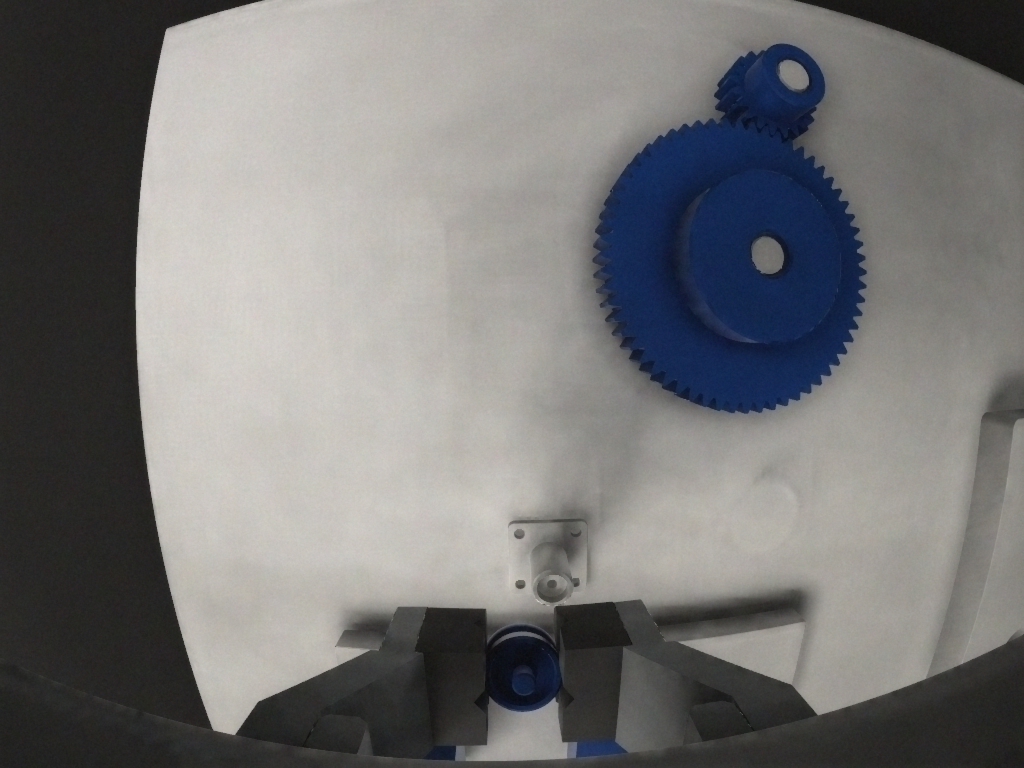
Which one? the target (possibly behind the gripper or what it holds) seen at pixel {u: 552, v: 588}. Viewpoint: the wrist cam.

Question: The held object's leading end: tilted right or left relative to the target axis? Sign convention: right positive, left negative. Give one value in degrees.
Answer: -3

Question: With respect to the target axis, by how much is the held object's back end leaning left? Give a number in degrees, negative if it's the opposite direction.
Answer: -3

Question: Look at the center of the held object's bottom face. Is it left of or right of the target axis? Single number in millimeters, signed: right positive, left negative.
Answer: -7

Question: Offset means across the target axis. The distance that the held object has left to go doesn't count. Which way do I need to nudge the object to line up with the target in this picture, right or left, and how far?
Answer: Right, 7 mm

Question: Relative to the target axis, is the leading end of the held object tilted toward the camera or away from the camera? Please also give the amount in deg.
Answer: 24° away

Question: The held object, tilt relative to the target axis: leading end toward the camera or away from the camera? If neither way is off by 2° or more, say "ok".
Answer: Away

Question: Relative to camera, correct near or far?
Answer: Near

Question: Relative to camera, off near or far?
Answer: Far
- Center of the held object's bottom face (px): (520, 658)
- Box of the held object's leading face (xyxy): [482, 622, 558, 694]
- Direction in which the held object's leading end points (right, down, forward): [-0.01, 0.33, 0.94]
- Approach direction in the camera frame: [0.00, -0.09, 1.00]
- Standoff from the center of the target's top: 12 mm
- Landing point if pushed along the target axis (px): (519, 624)
